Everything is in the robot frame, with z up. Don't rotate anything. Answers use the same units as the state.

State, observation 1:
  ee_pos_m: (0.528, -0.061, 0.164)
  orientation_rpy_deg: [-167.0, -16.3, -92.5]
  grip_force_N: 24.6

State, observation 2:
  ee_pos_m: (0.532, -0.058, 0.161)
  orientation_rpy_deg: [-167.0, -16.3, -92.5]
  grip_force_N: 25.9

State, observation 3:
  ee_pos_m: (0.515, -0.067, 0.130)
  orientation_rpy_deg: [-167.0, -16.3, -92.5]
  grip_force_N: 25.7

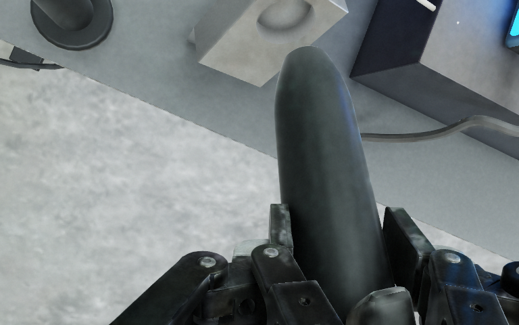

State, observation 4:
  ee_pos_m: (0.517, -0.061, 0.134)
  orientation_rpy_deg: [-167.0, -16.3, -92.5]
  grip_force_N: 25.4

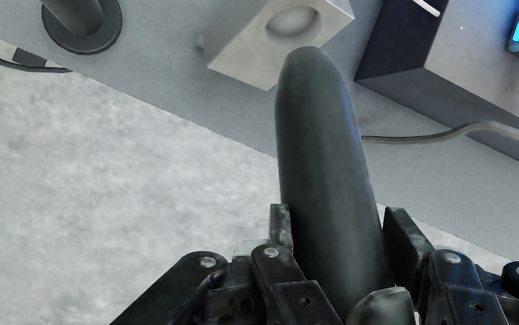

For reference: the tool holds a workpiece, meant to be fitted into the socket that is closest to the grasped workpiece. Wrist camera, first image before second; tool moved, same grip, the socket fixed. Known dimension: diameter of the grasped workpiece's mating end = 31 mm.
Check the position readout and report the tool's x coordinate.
0.517

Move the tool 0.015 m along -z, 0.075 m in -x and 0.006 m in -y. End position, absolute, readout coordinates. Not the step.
(0.442, -0.067, 0.119)

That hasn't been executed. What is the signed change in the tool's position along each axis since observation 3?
(0.002, 0.006, 0.004)
